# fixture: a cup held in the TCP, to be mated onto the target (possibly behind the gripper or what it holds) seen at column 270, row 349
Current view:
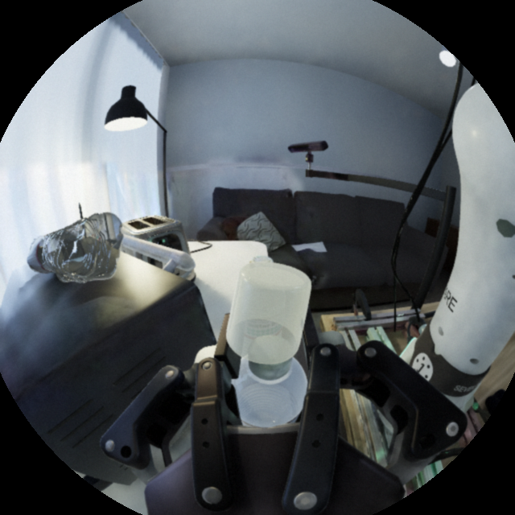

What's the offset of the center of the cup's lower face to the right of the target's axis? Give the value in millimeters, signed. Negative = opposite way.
-4.7

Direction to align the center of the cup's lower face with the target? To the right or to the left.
right
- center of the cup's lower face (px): [263, 338]
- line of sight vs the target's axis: 39 degrees

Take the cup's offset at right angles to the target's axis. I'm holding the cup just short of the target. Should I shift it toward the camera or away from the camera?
I should shift it away from the camera.
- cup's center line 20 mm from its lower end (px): [269, 307]
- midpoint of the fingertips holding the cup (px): [269, 317]
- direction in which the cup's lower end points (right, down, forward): [-0.15, 0.95, 0.27]
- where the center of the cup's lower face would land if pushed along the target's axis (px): [262, 352]
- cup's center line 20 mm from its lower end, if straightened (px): [263, 310]

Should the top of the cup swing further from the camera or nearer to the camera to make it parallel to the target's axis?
nearer

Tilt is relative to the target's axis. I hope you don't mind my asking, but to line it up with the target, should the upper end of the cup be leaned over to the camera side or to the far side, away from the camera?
Camera side

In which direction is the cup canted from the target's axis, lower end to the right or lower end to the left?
left
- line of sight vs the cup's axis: 51 degrees
